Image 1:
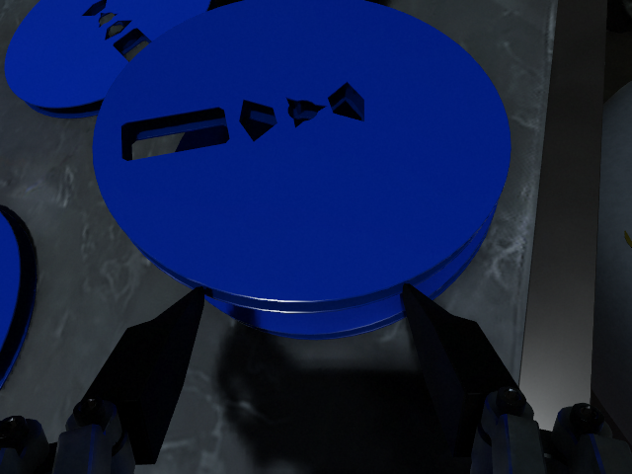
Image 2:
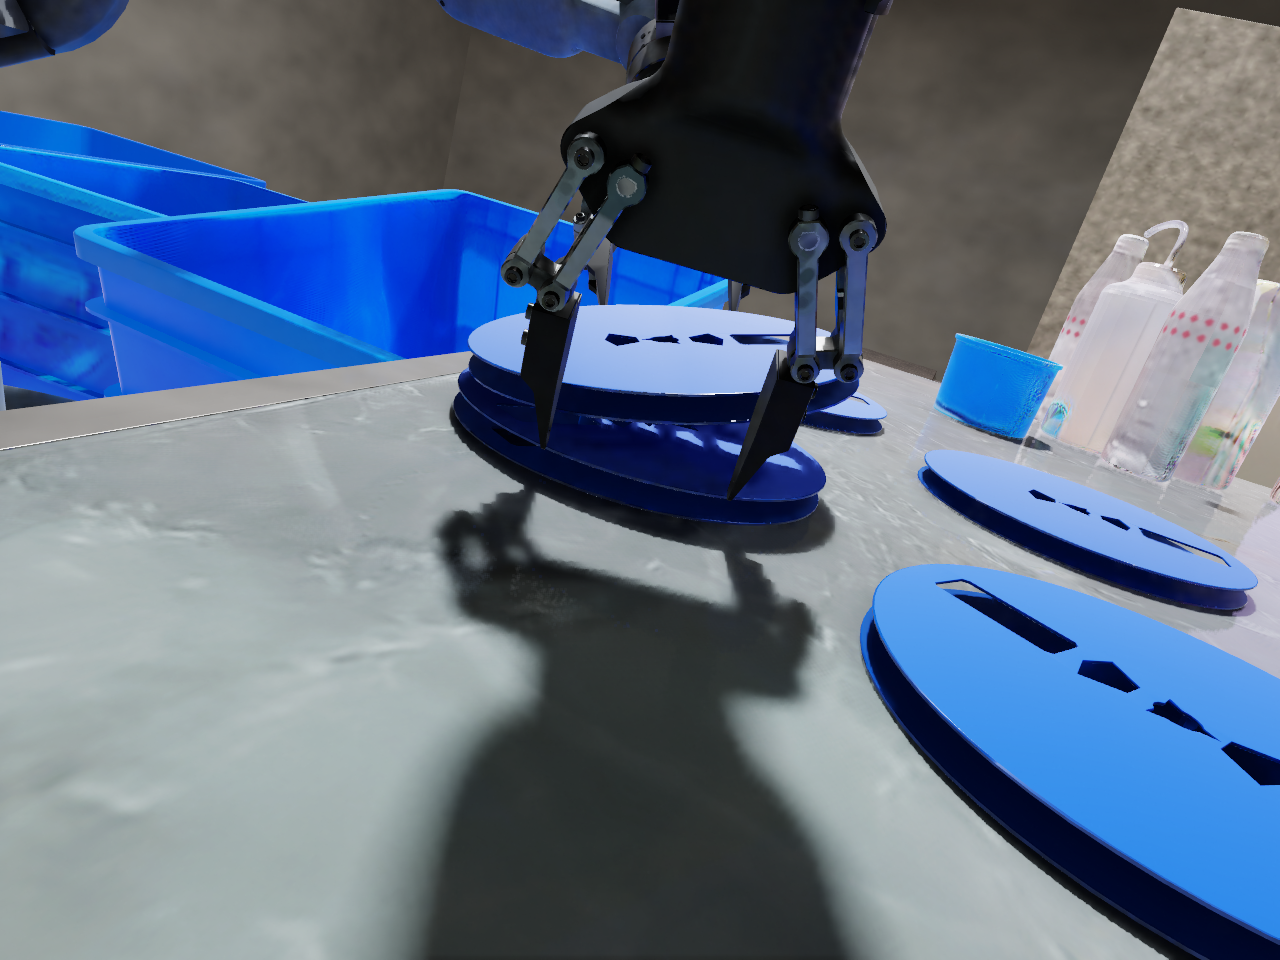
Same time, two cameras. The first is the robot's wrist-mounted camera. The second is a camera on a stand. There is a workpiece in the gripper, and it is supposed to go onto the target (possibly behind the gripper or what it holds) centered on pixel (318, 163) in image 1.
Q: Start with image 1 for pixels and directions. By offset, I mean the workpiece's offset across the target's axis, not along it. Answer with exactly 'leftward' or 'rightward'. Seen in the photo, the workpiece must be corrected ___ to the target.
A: rightward
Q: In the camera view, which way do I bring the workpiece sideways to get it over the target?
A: To the right
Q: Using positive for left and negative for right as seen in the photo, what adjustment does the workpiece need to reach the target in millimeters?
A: -0.9 mm
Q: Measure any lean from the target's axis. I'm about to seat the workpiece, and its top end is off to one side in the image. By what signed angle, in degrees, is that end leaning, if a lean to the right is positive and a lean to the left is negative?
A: 14°
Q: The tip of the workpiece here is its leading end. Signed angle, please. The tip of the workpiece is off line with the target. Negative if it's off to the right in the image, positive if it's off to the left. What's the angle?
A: 14°
